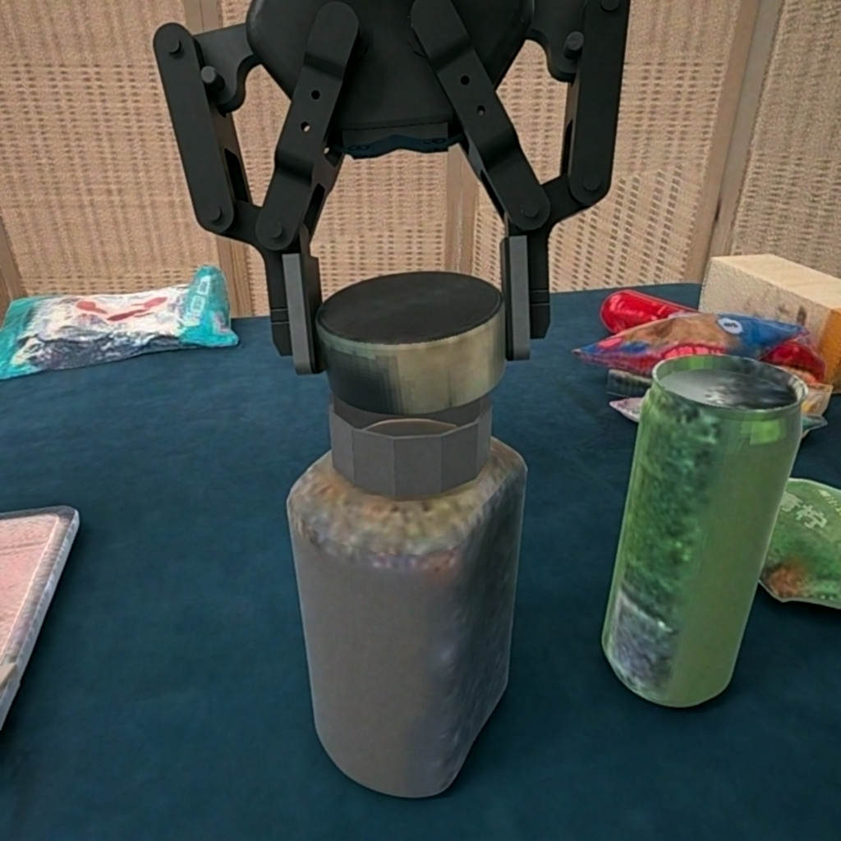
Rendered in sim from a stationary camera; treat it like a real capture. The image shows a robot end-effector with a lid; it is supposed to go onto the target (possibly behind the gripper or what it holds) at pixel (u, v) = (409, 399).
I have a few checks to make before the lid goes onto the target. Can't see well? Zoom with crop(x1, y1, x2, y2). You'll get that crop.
crop(300, 270, 580, 550)
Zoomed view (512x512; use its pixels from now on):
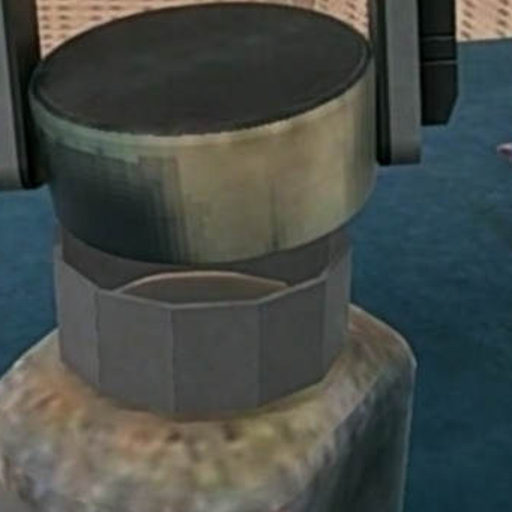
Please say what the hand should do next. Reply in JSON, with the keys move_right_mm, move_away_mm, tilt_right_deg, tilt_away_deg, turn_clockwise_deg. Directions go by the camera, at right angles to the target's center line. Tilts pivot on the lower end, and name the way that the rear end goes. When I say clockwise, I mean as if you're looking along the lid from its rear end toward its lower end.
{"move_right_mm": -2.4, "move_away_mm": -9.8, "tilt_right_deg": 5, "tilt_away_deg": 5, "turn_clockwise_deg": 0}
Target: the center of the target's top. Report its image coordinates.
(200, 236)
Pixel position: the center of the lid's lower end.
(213, 180)
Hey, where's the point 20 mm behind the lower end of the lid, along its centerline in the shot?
(202, 81)
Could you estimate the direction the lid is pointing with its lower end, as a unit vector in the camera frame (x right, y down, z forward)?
[0.09, 0.84, 0.53]
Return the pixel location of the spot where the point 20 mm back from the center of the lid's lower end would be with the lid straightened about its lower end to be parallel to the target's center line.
(212, 78)
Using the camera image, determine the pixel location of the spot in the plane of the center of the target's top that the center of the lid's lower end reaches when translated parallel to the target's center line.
(213, 213)
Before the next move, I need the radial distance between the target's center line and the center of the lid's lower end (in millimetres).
10.1 mm
